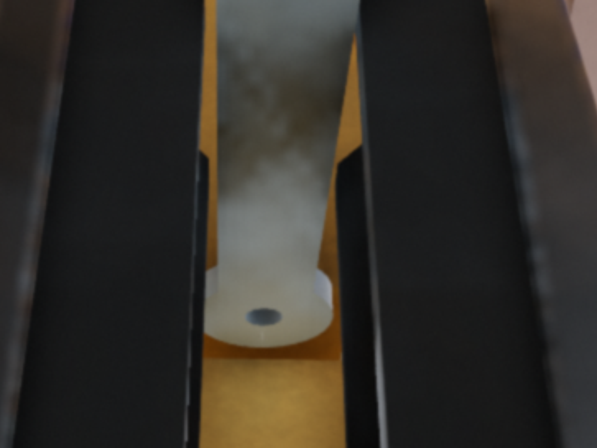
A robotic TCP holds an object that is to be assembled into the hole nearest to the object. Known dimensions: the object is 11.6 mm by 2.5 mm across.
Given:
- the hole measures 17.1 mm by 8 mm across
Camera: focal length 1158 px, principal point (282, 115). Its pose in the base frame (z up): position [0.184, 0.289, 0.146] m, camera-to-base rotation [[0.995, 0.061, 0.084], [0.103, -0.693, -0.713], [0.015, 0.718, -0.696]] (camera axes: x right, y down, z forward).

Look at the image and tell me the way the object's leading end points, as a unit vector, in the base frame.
[0.06, -0.99, -0.13]

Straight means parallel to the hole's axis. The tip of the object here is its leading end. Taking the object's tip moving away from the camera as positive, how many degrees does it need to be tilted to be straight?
-7°

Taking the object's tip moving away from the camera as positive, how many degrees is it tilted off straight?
7°

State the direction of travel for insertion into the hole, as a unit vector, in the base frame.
[0.05, -1.00, 0.00]

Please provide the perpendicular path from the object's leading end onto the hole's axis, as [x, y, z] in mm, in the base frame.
[0.1, 0.0, -2.9]

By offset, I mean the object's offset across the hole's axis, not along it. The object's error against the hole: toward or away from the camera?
Toward

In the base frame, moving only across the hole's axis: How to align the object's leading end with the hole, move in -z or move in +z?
-z

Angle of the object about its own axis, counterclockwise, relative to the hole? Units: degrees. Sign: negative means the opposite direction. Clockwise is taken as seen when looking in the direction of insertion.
1

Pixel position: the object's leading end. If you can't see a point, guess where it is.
(261, 334)

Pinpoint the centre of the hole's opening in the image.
(261, 321)

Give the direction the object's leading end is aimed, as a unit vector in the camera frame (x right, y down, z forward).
[-0.05, 0.60, 0.80]

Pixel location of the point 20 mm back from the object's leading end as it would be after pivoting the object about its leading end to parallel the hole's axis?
(272, 186)

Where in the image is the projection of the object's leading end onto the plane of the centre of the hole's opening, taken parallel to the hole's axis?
(260, 348)
